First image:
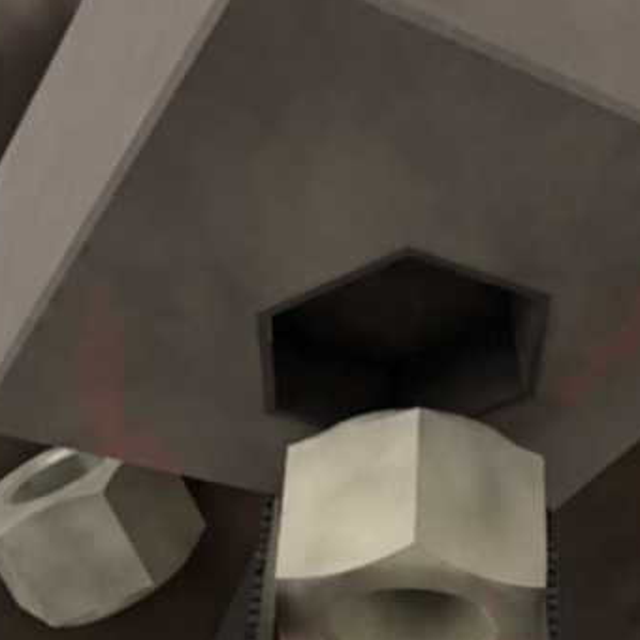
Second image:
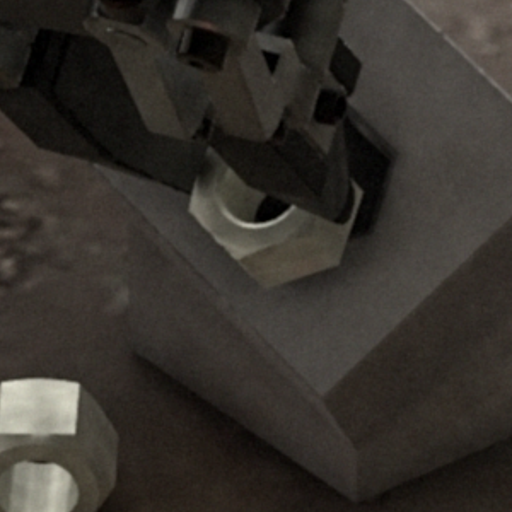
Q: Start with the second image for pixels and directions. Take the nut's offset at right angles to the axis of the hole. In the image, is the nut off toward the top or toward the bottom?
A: Bottom
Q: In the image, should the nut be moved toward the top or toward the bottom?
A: Top
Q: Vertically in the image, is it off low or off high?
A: Low
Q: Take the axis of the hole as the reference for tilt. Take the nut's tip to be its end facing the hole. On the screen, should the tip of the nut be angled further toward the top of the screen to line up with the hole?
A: Yes
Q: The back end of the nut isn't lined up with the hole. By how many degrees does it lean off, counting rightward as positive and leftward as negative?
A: -7°
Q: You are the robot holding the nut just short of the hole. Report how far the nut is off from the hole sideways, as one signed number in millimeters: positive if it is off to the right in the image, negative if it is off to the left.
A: -2.1 mm
